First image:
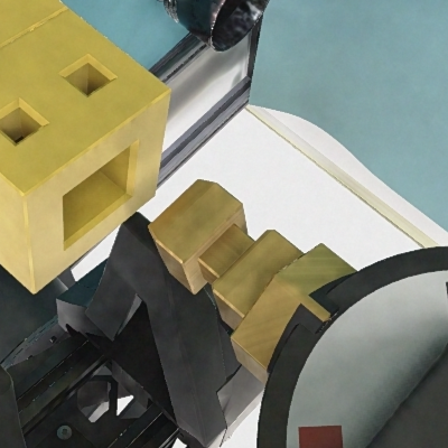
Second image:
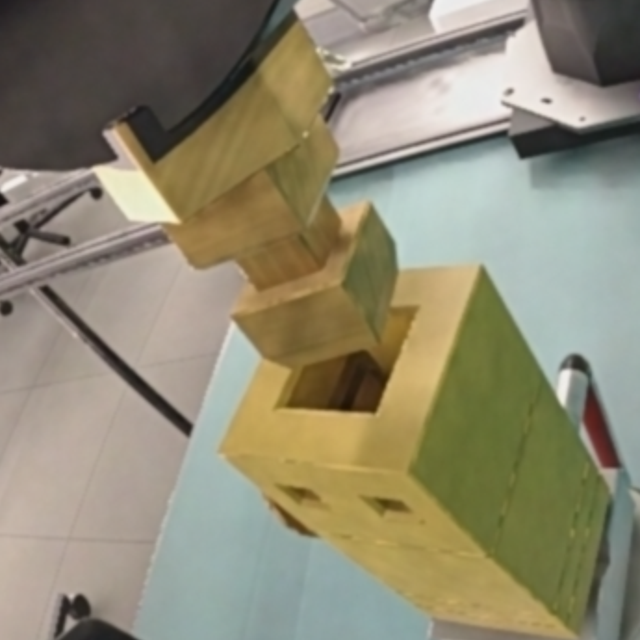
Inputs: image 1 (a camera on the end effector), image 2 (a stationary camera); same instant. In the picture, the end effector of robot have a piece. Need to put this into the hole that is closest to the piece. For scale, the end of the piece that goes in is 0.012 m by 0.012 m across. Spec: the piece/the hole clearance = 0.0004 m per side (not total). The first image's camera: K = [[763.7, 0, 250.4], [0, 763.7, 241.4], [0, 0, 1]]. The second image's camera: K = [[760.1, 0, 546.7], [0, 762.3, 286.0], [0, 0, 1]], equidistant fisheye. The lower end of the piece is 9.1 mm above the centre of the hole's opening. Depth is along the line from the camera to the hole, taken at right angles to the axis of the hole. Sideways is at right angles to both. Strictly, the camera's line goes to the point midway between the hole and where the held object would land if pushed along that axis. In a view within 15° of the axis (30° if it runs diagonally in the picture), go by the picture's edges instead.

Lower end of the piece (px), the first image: (178, 216)
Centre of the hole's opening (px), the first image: (100, 196)
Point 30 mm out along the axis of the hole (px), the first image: (261, 333)
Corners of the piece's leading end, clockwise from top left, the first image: (143, 226), (199, 173), (209, 208), (158, 257)
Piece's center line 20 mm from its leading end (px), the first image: (279, 303)
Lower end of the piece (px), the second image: (345, 321)
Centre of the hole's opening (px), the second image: (345, 358)
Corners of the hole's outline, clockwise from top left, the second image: (321, 312), (414, 309), (374, 412), (277, 406)
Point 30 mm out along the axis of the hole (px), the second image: (180, 149)
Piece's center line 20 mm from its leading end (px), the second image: (229, 149)
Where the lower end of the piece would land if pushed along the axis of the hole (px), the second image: (389, 376)
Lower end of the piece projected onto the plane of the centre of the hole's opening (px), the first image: (133, 179)
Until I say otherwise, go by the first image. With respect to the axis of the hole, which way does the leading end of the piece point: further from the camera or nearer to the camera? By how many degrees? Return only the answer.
7° further
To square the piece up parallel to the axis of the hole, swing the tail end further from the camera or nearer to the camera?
Further
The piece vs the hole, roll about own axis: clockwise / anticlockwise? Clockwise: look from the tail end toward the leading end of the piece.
Anticlockwise
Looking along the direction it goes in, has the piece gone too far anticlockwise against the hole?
Yes
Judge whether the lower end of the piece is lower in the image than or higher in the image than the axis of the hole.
Higher
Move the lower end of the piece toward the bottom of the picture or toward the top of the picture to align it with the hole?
Down
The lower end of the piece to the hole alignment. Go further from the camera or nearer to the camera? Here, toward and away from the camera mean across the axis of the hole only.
Nearer
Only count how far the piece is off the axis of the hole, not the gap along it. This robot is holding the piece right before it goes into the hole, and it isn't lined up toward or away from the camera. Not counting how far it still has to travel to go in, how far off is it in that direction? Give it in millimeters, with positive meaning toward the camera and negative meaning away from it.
-5 mm
